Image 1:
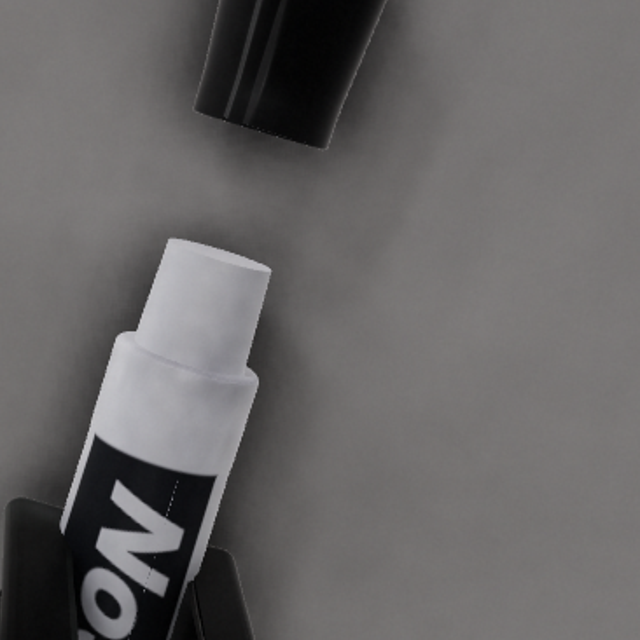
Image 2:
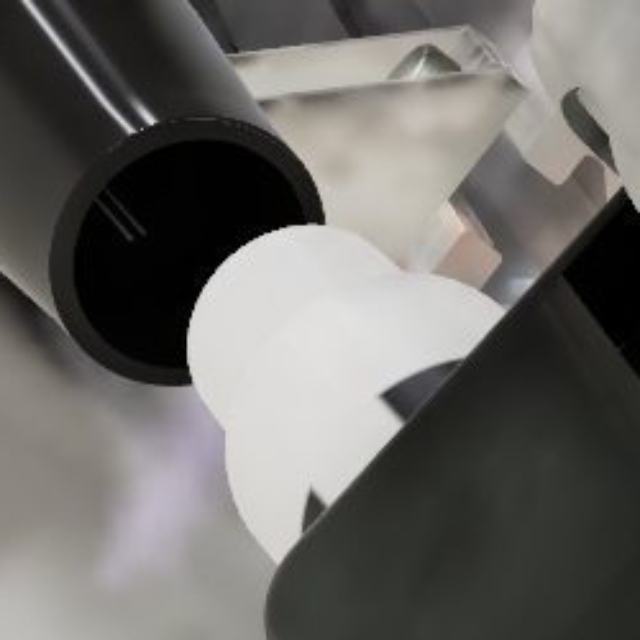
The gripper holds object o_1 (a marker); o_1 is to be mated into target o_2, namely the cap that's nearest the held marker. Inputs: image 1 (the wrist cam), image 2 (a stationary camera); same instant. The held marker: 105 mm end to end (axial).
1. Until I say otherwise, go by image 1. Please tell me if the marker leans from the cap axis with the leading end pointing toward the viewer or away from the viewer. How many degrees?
0.4 deg away
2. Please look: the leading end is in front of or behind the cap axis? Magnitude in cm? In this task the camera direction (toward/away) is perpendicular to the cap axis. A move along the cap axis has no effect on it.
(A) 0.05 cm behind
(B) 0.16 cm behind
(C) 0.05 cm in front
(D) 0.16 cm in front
D
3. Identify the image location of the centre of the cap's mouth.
(258, 131)
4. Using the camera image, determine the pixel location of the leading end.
(220, 254)
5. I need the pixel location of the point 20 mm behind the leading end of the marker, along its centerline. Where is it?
(168, 420)
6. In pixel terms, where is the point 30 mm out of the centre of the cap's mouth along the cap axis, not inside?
(179, 380)
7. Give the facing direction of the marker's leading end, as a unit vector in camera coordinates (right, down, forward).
[0.28, -0.95, -0.13]
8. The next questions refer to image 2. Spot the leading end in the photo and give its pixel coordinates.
(297, 333)
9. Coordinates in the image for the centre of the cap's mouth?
(191, 255)
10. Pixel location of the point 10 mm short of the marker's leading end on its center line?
(367, 409)
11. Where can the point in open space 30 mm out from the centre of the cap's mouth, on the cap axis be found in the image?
(389, 482)
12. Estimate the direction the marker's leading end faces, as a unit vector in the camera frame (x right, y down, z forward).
[-0.45, -0.47, 0.76]
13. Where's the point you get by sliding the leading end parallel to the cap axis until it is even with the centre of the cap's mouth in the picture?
(205, 229)
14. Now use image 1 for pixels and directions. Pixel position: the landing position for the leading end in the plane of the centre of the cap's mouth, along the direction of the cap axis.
(259, 131)
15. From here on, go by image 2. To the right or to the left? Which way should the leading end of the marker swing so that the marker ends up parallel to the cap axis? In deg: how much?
0.4 deg right
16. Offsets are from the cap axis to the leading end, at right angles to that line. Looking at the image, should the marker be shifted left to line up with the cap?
Yes
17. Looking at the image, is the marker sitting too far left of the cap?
No
